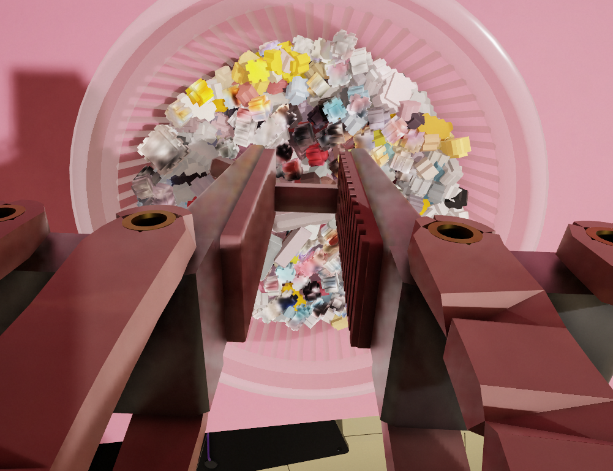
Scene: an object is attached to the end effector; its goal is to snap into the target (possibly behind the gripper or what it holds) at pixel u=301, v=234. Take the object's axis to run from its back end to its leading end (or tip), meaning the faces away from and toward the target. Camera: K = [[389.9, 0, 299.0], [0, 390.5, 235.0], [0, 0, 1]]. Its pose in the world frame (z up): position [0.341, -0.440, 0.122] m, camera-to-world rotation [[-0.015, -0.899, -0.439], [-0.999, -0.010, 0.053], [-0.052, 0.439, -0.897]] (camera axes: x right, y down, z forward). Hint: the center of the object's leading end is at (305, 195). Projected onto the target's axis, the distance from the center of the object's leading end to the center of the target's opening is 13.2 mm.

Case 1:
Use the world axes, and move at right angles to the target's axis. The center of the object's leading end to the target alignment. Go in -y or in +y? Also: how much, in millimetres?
2.0 mm +y
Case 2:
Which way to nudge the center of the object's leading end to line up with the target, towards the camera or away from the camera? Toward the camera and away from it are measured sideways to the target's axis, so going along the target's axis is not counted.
Away
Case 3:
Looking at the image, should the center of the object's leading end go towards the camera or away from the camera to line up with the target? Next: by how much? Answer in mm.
19.0 mm away
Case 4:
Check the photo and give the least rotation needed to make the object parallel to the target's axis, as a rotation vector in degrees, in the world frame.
[-1, -8, 0]
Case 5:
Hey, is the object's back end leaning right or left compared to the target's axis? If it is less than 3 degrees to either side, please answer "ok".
ok
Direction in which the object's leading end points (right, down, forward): [0.03, -0.31, 0.95]
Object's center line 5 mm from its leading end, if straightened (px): (305, 202)
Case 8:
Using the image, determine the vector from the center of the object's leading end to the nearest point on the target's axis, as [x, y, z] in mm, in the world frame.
[-18.9, 2.0, 0.0]
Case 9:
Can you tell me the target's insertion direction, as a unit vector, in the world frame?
[0.00, 0.00, -1.00]
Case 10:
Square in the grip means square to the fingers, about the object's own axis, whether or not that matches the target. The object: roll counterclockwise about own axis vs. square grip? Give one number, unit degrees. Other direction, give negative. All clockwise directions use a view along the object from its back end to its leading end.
0
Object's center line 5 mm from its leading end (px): (305, 199)
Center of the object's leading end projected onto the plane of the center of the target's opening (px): (307, 181)
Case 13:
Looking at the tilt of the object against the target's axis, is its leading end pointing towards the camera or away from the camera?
Away
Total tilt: 8 degrees
